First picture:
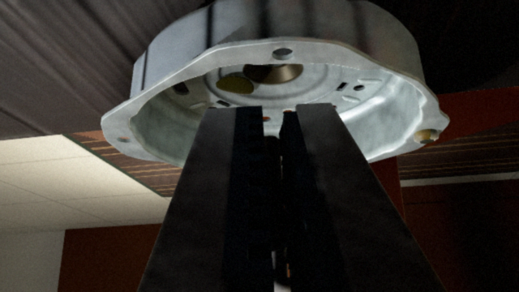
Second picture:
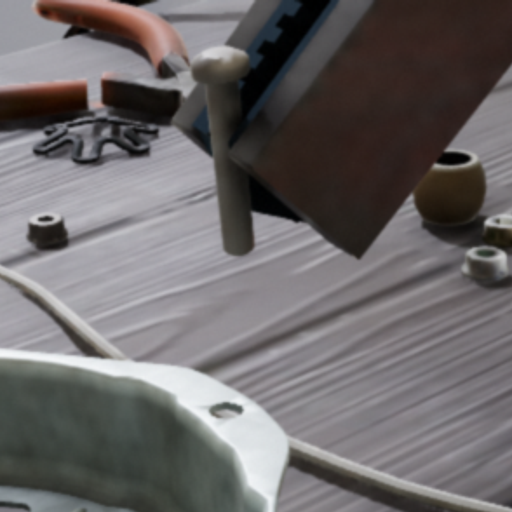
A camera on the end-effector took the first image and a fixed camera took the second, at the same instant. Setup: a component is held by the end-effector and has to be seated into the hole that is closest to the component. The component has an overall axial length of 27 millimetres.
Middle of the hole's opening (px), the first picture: x=283, y=54
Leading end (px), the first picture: x=268, y=137
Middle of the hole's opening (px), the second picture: x=226, y=410
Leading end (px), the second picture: x=239, y=251
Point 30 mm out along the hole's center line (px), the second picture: x=219, y=202
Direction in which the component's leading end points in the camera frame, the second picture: [0.15, 0.84, 0.53]
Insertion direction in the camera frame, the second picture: [0.07, 0.88, 0.48]
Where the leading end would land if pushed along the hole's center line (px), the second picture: x=243, y=390
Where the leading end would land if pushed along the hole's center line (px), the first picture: x=265, y=41

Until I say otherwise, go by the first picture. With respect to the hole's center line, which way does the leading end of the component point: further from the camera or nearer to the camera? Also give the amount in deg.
5° nearer

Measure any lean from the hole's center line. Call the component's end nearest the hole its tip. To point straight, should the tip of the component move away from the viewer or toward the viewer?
away

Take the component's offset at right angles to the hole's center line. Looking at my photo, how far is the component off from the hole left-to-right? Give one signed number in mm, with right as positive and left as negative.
-3 mm

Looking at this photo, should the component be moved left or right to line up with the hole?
It should be moved right.

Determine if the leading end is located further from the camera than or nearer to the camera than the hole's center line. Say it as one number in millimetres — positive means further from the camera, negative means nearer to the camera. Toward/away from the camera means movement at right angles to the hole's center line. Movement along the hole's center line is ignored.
-5

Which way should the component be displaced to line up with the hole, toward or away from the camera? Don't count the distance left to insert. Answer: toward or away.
away

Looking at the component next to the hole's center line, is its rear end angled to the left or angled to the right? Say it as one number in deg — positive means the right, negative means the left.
1

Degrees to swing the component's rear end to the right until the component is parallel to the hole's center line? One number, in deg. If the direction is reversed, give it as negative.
-1

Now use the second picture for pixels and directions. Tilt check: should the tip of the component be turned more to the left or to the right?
left

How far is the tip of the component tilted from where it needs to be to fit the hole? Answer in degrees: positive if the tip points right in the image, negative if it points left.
+4°
